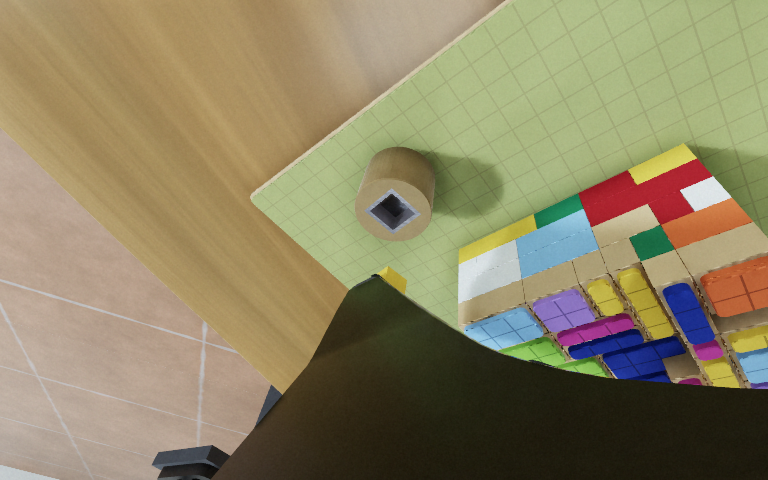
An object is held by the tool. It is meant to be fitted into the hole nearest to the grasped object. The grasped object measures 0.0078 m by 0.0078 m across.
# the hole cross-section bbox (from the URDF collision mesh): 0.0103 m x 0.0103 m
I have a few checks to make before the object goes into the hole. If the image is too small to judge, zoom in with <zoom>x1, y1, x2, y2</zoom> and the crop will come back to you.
<zoom>290, 170, 440, 320</zoom>
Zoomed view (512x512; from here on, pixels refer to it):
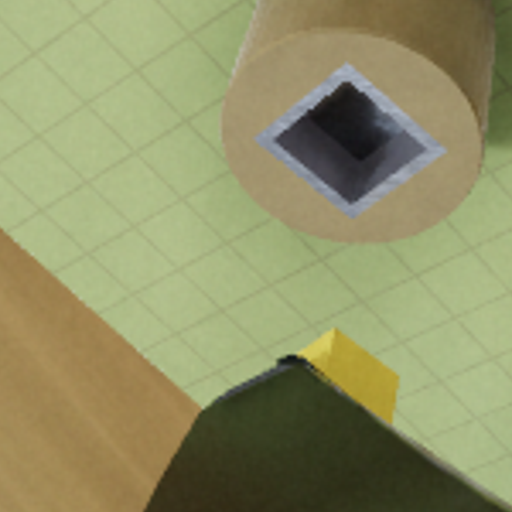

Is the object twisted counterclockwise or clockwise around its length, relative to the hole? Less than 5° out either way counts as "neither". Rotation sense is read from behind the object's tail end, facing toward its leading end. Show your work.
Across its leading end, its midline runs from (305, 347) to (370, 394)
Matched to the hole, that would run from (306, 347) to (369, 395)
So it's rolled about 1° counterclockwise
So: neither

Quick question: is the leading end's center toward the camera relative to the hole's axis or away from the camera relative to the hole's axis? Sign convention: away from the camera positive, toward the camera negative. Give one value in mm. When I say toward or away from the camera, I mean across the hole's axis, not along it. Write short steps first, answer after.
Leading end at (338, 371), hole at (349, 144)
Gap along the axis ≈ 17.5 mm
Pushed straight in, it lands at (363, 243)
Its miss has a component of 94.0 px away from the camera
Scale that way ≈ 8.02 px/mm
Offset = 94.0 / 8.02 = 11.7 mm
So: 11.7

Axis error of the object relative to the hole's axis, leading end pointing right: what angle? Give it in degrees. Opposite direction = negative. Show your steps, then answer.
Leading end at (338, 371)
10 mm back along its center line: (320, 457)
If it were straight, that would be at (321, 457)
The difference has a component of 0.6 px left
At about 11.91 px/mm, that's 0.6 / 11.91 = 0.1 mm
Its tail end leans asin(0.1 / 10) = 1° that way, so its leading end points right
So: 1
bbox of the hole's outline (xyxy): [272, 79, 427, 205]
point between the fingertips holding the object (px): (363, 408)
